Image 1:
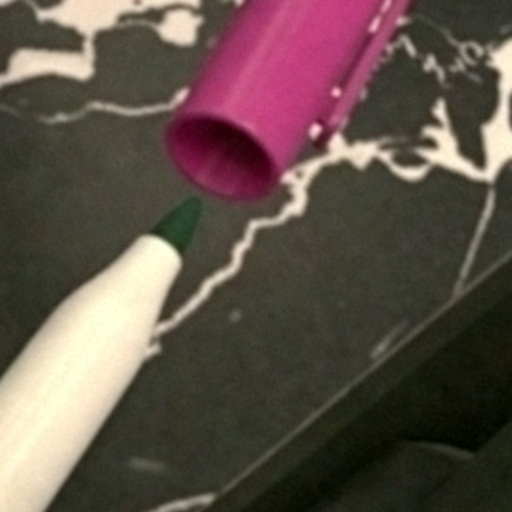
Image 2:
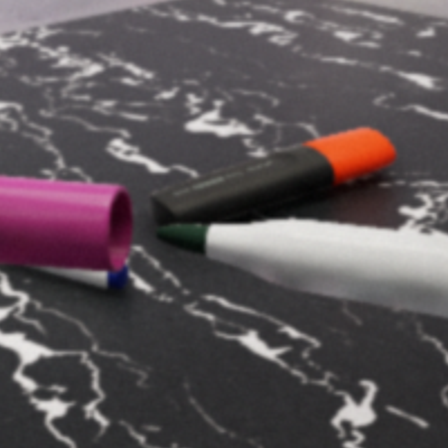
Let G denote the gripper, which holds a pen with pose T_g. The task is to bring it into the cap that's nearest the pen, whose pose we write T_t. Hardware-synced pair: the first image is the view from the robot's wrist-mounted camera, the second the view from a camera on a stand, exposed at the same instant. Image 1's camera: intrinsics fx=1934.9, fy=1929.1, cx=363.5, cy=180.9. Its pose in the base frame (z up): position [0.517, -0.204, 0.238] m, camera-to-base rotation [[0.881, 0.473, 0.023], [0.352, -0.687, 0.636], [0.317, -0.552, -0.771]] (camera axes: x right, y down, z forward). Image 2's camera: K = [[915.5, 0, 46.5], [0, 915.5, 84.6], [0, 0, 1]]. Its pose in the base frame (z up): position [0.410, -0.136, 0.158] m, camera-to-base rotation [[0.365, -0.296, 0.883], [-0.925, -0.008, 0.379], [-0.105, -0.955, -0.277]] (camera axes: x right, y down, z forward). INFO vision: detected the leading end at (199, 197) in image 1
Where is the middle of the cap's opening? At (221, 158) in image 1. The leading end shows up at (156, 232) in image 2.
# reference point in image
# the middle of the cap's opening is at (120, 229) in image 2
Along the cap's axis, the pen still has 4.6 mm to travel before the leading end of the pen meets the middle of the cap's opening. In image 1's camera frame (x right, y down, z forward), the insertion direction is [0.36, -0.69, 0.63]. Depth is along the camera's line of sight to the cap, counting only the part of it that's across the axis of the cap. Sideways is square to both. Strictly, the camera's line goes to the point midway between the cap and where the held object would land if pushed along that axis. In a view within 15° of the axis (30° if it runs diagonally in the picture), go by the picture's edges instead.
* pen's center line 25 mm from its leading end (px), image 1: (40, 418)
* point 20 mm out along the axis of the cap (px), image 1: (119, 332)
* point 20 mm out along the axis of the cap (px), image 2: (283, 242)
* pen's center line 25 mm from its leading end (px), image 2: (369, 264)
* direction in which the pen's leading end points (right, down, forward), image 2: [-0.90, -0.07, 0.44]
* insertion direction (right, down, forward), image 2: [-0.93, -0.02, 0.38]
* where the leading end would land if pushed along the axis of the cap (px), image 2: (120, 229)
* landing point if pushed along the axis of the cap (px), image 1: (221, 159)

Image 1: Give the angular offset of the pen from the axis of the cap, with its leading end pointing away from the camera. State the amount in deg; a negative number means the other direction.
-2

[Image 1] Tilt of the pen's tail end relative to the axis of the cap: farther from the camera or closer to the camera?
farther

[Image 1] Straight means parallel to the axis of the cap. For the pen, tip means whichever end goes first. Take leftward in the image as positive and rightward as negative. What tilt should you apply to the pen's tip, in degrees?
4°

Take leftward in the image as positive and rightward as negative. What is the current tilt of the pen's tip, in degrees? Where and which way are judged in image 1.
-4°

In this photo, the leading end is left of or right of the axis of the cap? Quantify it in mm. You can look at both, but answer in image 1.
0 mm

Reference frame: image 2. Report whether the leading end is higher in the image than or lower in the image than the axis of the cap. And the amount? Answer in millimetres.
0 mm
